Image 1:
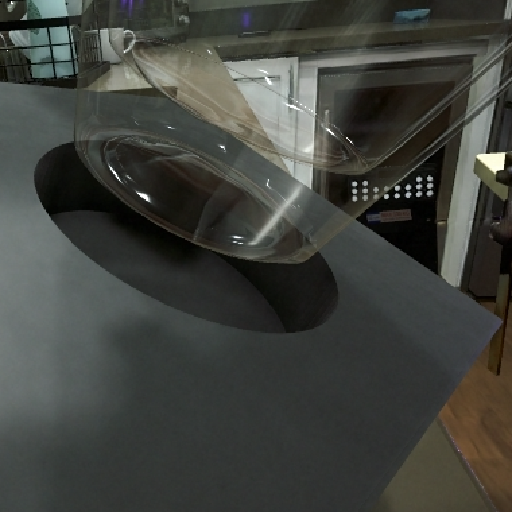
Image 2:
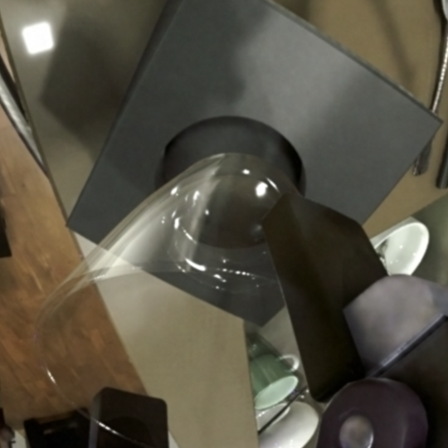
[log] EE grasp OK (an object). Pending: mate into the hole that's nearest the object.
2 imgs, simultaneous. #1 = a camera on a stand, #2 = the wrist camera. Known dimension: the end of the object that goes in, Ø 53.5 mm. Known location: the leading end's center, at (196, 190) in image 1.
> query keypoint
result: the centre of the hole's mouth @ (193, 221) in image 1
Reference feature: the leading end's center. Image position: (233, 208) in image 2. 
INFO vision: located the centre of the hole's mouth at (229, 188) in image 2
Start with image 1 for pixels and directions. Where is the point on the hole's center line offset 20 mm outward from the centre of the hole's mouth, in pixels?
(249, 109)
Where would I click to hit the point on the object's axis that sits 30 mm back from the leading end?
(284, 16)
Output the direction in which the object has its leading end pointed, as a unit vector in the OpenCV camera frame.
[-0.39, 0.76, 0.52]
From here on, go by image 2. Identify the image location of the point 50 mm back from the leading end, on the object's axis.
(217, 312)
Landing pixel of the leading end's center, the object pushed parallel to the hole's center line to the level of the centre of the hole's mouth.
(234, 205)
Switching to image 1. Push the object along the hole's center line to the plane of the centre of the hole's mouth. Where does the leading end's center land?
(190, 202)
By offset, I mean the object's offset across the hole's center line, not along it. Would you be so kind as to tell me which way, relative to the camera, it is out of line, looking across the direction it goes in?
Away from the camera
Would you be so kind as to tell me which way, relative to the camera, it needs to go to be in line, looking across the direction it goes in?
Toward the camera
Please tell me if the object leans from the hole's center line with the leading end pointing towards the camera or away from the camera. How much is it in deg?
0°
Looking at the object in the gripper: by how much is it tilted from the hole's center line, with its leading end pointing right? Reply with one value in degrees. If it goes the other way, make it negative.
-1
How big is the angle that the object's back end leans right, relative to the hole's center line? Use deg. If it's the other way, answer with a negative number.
1
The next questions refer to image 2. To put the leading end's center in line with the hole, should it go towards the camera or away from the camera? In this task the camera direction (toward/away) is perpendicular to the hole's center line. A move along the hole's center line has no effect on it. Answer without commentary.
Towards
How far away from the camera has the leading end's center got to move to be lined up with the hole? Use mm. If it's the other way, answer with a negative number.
-6.7
